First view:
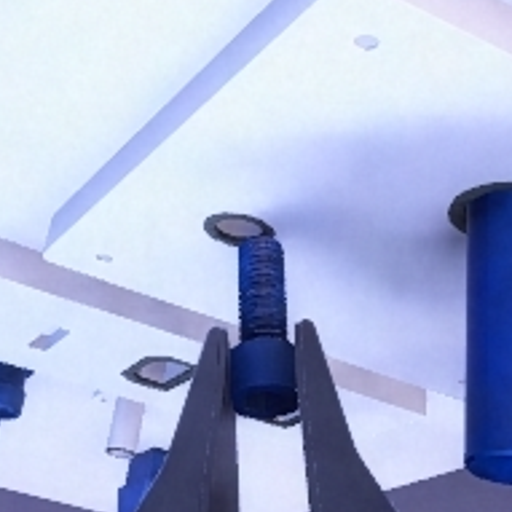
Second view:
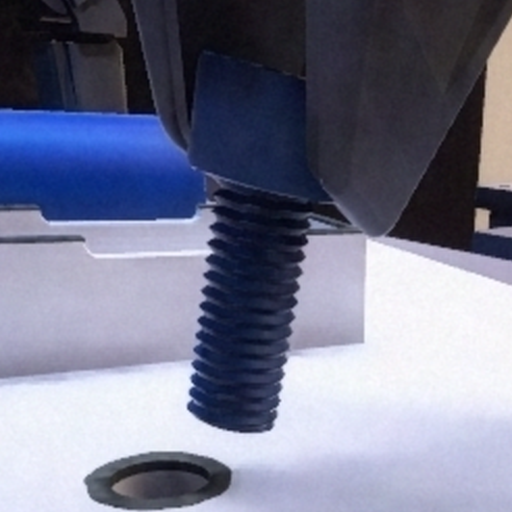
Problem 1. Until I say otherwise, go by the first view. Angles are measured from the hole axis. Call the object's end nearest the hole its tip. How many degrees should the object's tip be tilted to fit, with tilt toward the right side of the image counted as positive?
8°

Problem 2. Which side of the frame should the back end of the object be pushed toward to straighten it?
Left

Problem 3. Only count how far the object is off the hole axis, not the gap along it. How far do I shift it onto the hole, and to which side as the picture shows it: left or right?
4 mm to the left

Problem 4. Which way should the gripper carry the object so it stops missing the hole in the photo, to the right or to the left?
It should carry it to the left.

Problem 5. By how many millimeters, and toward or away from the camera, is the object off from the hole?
5 mm toward the camera.

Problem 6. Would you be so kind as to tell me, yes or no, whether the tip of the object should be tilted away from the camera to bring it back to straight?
No

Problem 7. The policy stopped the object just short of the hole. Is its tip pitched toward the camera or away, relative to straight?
Its tip is pitched away from the camera.
